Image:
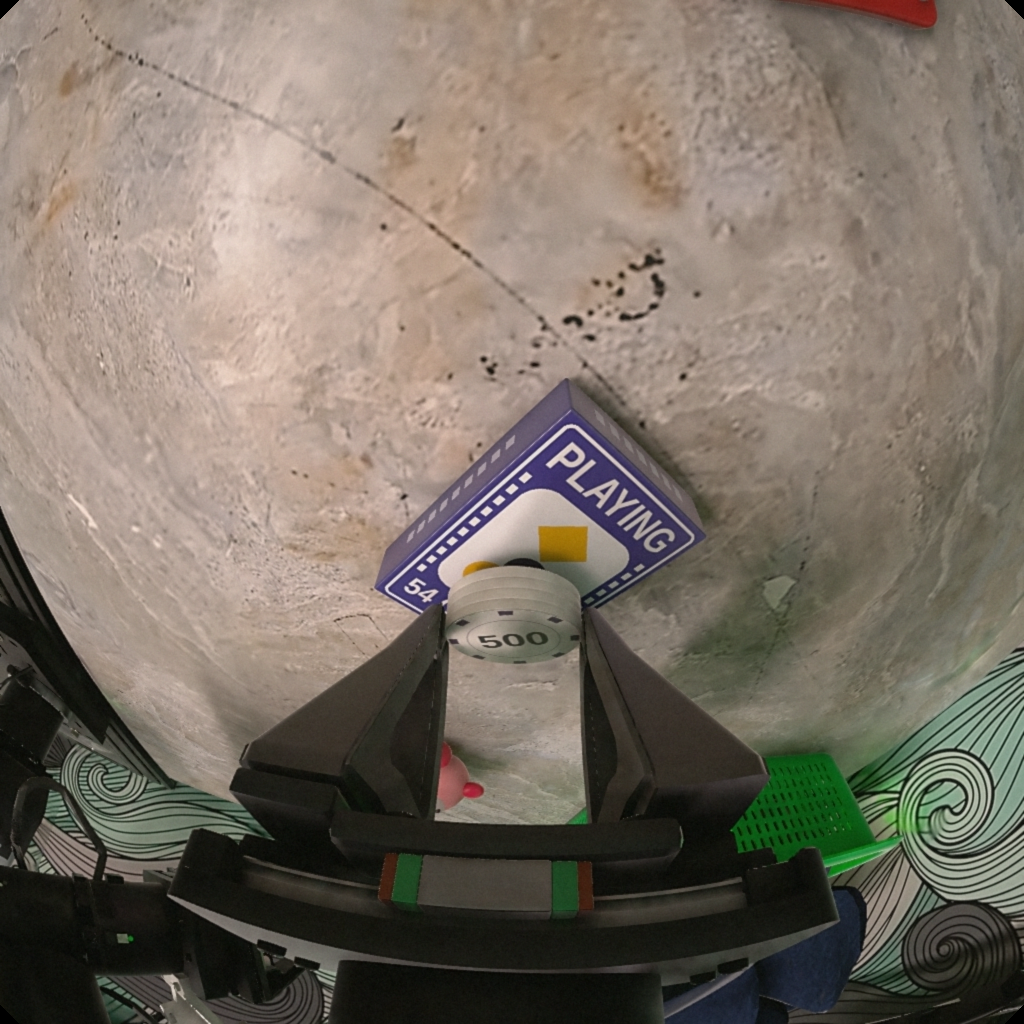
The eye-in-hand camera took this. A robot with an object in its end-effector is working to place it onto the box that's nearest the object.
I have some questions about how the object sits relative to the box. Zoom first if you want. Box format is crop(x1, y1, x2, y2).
crop(160, 260, 780, 880)
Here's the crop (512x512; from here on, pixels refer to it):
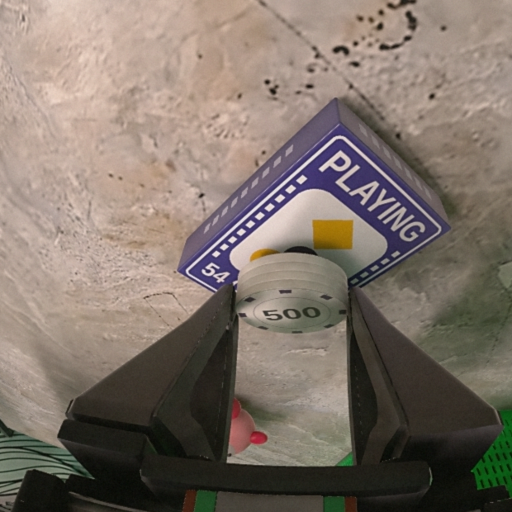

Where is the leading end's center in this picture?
(292, 281)

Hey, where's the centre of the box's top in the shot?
(307, 253)

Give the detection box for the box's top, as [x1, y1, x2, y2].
[175, 121, 453, 333]

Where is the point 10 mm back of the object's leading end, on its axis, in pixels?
(291, 305)

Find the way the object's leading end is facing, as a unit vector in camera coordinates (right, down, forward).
[0.02, -0.78, 0.62]

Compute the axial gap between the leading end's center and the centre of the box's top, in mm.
7.3 mm

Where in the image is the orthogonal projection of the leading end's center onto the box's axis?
(307, 268)

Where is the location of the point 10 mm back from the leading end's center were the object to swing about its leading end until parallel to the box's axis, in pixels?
(291, 302)

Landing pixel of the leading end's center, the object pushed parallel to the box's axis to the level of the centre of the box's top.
(293, 266)

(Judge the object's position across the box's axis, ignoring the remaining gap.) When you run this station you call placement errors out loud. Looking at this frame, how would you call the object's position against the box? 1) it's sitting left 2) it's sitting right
1

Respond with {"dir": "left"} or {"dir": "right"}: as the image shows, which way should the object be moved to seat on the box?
{"dir": "right"}

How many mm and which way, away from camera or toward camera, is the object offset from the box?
7.3 mm away from the camera.

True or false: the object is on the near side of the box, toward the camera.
False

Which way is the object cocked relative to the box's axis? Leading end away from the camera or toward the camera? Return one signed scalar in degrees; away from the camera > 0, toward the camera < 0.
-12.6

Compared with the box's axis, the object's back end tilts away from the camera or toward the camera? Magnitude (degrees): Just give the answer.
Away, 12.6 degrees
